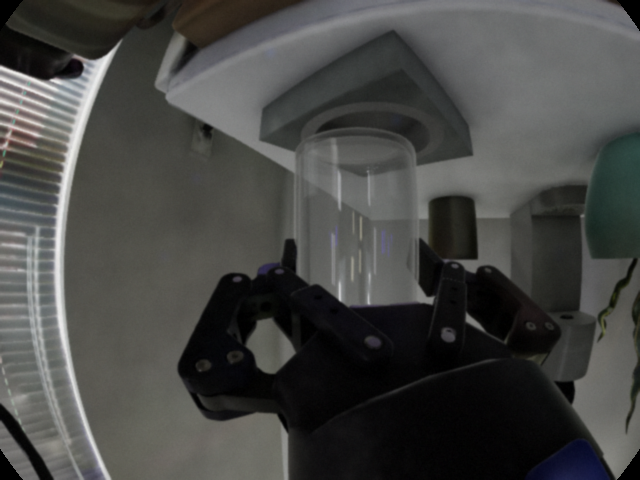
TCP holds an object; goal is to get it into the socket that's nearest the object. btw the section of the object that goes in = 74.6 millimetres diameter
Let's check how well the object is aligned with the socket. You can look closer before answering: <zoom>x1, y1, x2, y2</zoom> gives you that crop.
<zoom>210, 0, 530, 320</zoom>
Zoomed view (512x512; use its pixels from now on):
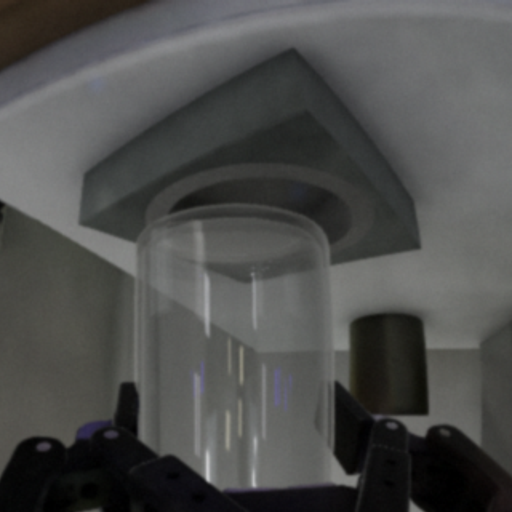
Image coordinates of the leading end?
(231, 234)
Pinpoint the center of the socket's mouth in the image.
(260, 225)
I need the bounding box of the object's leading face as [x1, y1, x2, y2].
[143, 200, 319, 257]
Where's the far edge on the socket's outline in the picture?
(258, 258)
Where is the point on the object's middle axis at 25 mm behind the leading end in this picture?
(233, 296)
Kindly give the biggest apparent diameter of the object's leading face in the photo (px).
177 px
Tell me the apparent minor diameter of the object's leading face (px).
58 px
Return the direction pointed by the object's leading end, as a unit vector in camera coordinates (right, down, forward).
[-0.01, -1.00, -0.03]
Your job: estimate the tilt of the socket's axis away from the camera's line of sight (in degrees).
65°
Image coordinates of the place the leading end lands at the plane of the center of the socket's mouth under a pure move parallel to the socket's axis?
(231, 219)
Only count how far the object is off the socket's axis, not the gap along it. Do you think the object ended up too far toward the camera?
Yes
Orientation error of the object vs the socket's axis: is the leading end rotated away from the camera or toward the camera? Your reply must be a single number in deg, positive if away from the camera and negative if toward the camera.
-6
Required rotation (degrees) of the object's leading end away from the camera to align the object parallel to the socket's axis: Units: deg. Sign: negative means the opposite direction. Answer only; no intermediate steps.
+6
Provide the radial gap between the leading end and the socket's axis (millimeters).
13 mm
